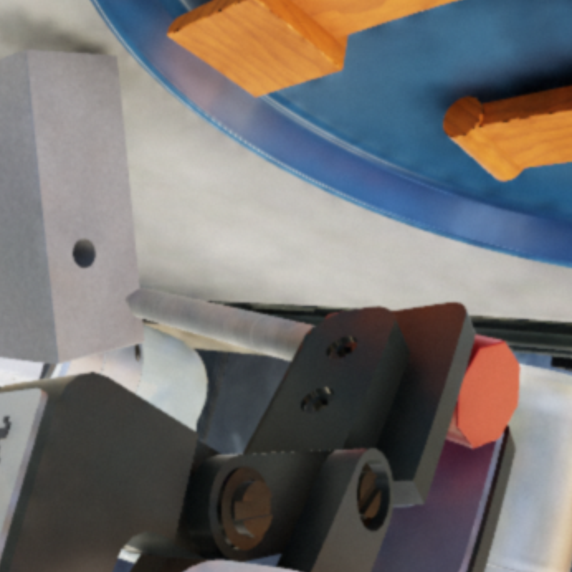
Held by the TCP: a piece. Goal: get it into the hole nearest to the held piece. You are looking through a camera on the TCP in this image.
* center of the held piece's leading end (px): x=130, y=300
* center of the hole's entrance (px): x=84, y=253
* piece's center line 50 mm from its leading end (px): x=219, y=322
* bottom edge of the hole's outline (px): x=84, y=268
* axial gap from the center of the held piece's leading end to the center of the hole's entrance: 21.7 mm
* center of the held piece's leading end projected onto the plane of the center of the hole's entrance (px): x=84, y=298
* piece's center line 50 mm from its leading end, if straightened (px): x=259, y=304

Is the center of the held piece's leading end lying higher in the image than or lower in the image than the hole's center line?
lower

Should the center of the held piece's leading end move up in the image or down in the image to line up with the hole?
up

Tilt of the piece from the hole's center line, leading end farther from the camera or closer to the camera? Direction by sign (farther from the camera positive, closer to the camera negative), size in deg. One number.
+16

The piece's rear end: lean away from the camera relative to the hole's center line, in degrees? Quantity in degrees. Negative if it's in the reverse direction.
-16
